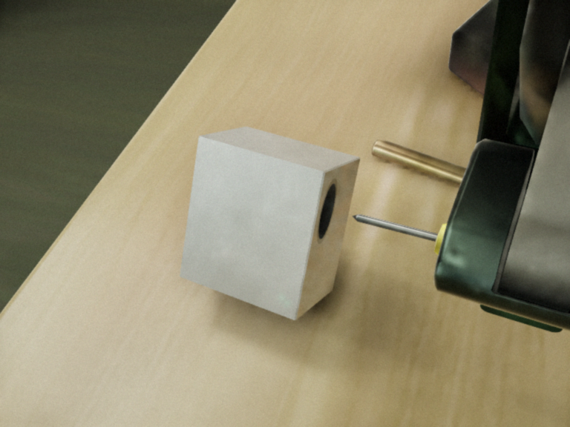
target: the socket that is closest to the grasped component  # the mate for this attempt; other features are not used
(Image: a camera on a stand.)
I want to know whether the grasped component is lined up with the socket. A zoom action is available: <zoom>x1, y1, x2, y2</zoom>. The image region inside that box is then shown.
<zoom>280, 120, 440, 280</zoom>
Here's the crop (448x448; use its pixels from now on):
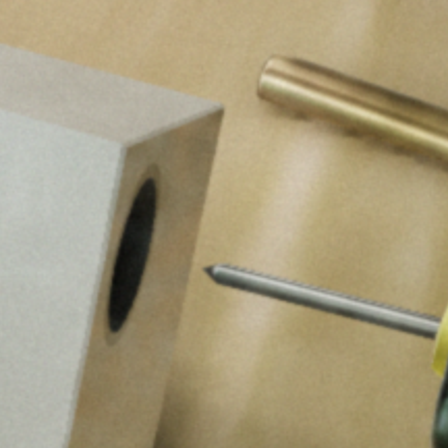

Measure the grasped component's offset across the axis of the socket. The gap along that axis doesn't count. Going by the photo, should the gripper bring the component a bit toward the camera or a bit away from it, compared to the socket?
A bit away from the camera, 2.1 mm.

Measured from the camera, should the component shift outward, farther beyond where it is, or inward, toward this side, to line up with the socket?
Outward

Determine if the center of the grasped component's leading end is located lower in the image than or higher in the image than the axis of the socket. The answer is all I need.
higher

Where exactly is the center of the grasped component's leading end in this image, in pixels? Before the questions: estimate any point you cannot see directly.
(201, 268)

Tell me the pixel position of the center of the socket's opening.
(132, 255)

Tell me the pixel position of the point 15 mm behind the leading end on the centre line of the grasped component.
(329, 301)

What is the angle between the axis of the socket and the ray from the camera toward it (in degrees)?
72

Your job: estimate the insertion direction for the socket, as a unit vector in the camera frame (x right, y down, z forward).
[-0.89, -0.28, 0.37]

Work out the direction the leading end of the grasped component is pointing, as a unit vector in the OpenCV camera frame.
[-0.88, -0.23, 0.40]

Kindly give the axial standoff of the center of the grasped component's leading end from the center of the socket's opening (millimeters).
8.8

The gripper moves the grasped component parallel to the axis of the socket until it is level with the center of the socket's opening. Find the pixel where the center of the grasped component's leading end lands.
(129, 246)

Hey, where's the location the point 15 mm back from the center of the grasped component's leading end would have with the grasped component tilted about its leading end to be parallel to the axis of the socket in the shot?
(329, 308)
